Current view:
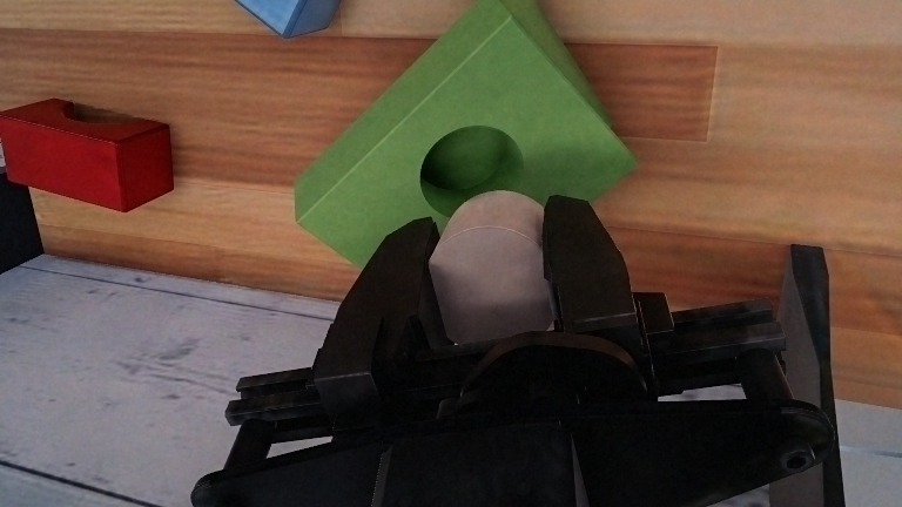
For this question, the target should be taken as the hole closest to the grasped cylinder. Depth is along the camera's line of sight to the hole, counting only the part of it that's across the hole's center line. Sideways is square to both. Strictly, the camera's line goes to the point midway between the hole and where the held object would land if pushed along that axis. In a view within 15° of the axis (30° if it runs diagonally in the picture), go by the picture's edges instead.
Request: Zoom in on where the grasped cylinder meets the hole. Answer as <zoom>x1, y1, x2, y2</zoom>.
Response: <zoom>310, 70, 630, 390</zoom>
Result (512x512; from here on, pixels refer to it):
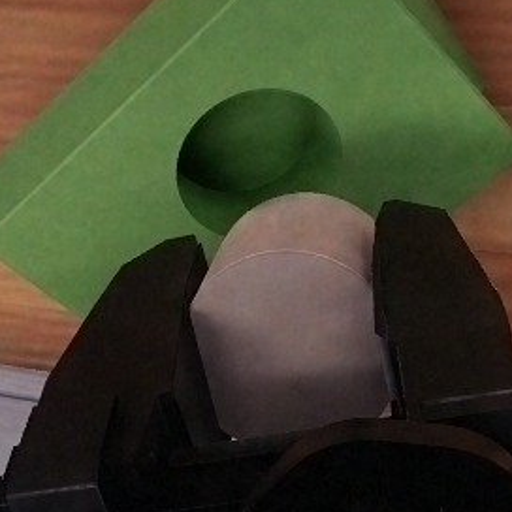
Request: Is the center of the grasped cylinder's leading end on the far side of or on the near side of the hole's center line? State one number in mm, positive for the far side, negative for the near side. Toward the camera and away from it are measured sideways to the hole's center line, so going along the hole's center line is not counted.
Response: +2.4
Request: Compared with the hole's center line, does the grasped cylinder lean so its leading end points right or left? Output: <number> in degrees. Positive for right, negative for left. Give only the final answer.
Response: +12
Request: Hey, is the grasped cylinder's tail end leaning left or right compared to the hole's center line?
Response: Left
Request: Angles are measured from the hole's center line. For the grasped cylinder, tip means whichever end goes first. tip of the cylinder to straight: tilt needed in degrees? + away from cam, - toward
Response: -22°
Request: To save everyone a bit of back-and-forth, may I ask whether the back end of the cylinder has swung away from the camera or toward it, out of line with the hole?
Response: Toward
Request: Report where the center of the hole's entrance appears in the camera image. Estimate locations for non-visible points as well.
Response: (260,167)
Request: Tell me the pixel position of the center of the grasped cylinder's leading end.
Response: (307,283)
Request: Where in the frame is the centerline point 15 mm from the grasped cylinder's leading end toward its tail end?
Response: (298,317)
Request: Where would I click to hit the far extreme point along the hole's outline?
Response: (289,231)
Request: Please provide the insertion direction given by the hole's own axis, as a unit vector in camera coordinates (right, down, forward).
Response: [-0.20, -0.56, 0.80]
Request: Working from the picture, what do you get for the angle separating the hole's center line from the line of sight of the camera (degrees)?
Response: 31
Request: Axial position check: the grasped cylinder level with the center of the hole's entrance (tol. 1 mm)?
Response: No
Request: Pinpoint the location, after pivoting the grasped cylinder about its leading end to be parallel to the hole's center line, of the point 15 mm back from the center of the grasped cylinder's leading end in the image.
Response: (334,342)
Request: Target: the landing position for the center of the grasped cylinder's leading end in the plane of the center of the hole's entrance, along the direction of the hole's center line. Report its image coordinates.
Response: (260,180)
